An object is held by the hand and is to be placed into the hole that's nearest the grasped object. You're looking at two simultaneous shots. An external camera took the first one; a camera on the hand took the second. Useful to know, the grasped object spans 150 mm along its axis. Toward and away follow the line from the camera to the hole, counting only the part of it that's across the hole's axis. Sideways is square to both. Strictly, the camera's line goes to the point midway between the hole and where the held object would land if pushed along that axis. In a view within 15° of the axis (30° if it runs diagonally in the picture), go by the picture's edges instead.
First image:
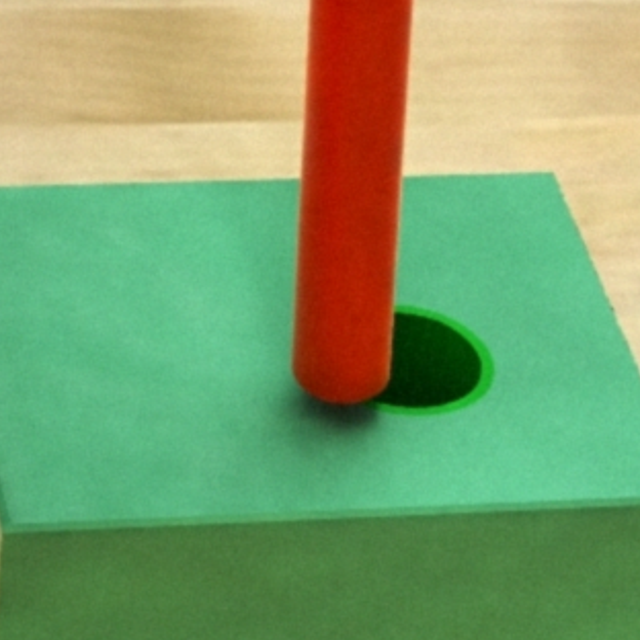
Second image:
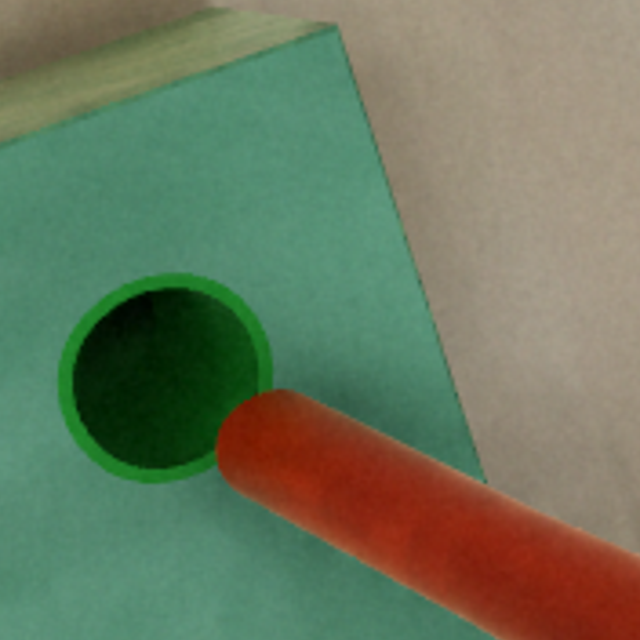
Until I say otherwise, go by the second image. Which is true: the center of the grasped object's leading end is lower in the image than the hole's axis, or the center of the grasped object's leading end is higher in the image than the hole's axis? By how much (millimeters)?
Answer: 0.1 mm lower
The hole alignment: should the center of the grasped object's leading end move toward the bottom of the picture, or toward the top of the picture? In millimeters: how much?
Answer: 0.1 mm up
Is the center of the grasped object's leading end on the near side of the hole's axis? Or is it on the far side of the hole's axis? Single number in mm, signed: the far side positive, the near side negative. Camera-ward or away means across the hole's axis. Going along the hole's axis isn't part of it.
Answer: 9.6
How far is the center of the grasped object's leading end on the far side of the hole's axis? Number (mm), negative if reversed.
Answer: 9.6
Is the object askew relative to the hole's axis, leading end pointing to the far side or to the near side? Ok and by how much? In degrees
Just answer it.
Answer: 7° to the near side
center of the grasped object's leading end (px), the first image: (340, 368)
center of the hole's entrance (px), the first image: (402, 359)
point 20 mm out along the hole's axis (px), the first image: (426, 181)
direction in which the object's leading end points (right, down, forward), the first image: [-0.06, 0.74, 0.67]
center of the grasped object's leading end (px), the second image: (272, 444)
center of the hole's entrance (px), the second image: (166, 378)
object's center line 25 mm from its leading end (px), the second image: (394, 509)
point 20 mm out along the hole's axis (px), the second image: (227, 415)
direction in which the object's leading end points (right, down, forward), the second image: [-0.48, -0.21, 0.85]
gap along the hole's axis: 3.4 mm
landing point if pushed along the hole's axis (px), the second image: (261, 437)
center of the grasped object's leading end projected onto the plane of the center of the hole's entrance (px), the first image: (336, 398)
